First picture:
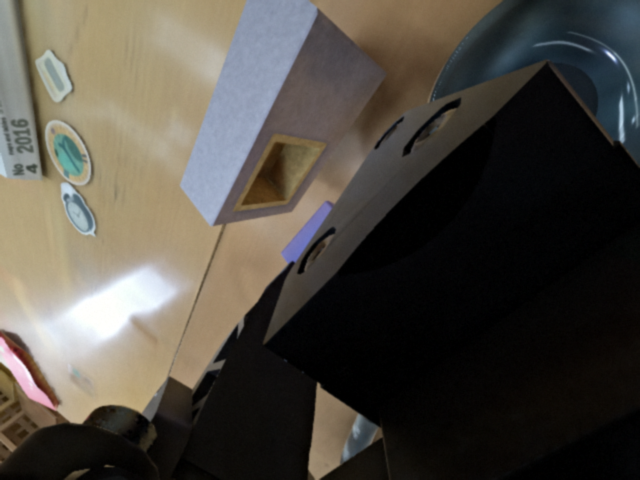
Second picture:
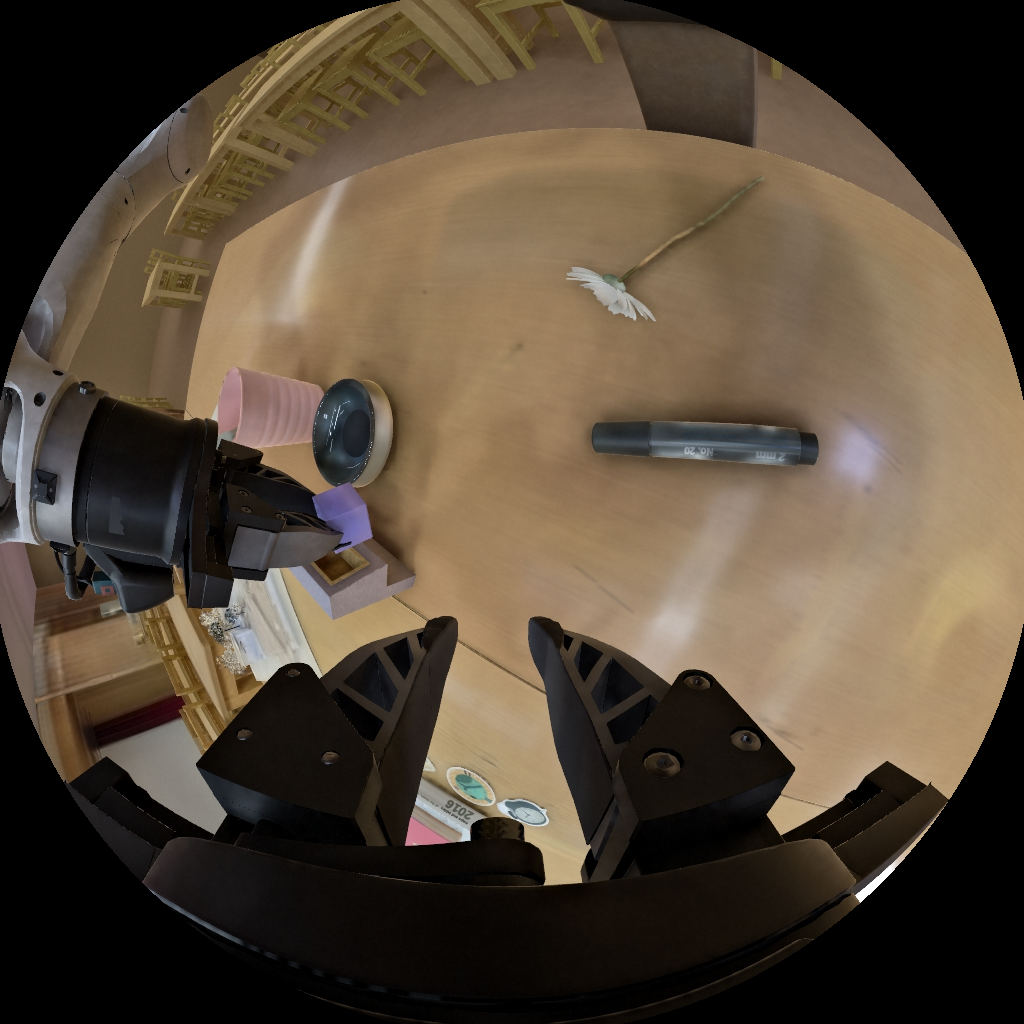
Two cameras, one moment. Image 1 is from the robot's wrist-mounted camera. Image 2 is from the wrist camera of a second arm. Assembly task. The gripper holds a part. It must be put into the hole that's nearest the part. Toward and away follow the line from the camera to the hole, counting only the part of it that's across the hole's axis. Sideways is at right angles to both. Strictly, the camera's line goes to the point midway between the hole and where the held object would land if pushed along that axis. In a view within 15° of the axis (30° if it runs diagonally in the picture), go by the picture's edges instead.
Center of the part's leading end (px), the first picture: (319, 231)
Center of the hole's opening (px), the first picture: (281, 176)
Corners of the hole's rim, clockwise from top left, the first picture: (275, 141), (320, 148), (286, 200), (240, 205)
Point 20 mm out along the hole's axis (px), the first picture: (311, 208)
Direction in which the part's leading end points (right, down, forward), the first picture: [-0.57, -0.71, 0.42]
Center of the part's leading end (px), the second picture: (346, 533)
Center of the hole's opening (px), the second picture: (336, 559)
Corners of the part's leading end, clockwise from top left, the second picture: (321, 528), (356, 513), (373, 537), (336, 554)
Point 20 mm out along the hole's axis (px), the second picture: (335, 538)
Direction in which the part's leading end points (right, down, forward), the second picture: [-0.11, 0.76, 0.64]
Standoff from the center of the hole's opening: 27.6 mm
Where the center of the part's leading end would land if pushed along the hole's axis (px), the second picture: (347, 562)
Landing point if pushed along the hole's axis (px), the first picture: (281, 188)

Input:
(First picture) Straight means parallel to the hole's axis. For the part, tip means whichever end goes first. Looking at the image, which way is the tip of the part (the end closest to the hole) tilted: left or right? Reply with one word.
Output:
right

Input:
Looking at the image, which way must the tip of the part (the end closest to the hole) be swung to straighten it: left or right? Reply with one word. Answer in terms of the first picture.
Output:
left

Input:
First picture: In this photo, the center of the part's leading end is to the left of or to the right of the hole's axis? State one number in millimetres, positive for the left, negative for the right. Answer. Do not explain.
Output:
+3.7

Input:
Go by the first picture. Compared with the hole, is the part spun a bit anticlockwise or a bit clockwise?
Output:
clockwise

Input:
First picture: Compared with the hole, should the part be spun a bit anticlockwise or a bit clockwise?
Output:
anticlockwise

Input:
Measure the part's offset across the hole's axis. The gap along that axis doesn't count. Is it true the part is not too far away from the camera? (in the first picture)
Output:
No

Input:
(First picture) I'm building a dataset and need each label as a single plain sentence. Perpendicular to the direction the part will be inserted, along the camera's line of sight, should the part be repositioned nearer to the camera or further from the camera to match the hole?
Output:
It should be repositioned nearer to the camera.

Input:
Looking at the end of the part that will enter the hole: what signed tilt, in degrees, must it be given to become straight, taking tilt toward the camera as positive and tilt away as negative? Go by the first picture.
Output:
11°
